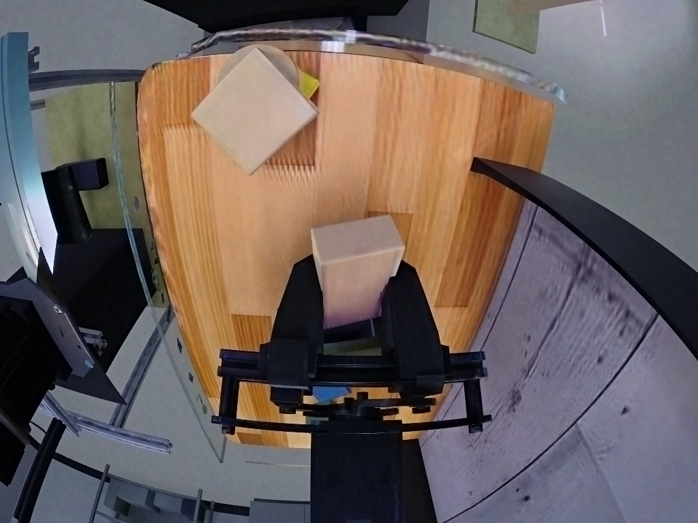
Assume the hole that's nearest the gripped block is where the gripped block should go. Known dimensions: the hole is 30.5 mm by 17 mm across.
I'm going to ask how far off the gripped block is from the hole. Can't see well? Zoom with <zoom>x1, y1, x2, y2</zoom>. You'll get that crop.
<zoom>270, 220, 440, 390</zoom>
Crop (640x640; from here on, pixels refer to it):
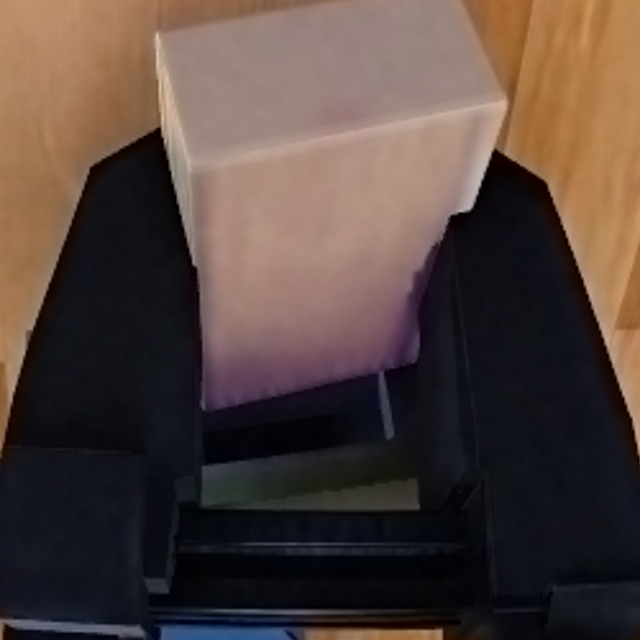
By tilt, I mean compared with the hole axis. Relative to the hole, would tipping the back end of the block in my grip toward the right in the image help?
No
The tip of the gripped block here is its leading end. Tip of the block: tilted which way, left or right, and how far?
8° to the left
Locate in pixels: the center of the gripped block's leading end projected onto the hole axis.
(269, 378)
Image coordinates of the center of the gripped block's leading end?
(296, 338)
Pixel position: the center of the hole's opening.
(275, 396)
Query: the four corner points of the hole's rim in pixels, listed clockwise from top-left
(161, 355), (375, 324), (395, 437), (170, 469)
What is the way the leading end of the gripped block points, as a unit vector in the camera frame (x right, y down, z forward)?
[-0.05, 0.54, 0.84]
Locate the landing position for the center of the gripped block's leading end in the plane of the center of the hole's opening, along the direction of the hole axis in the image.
(300, 358)
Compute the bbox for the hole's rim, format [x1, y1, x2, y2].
[161, 324, 395, 469]
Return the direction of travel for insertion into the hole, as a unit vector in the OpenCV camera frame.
[0.09, 0.53, 0.84]
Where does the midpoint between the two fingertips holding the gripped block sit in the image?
(317, 188)
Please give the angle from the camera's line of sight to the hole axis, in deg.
21
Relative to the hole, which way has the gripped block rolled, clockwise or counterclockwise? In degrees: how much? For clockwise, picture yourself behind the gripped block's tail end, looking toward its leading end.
8° counterclockwise
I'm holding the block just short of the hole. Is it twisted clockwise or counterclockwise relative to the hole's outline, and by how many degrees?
Counterclockwise, 8 degrees.
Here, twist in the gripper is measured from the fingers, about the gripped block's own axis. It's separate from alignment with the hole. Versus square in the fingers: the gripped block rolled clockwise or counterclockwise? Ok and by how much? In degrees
15° counterclockwise
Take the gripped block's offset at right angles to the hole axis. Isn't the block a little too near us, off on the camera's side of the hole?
No
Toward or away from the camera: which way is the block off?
Away from the camera
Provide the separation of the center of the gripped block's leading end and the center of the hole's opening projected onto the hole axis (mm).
7.1
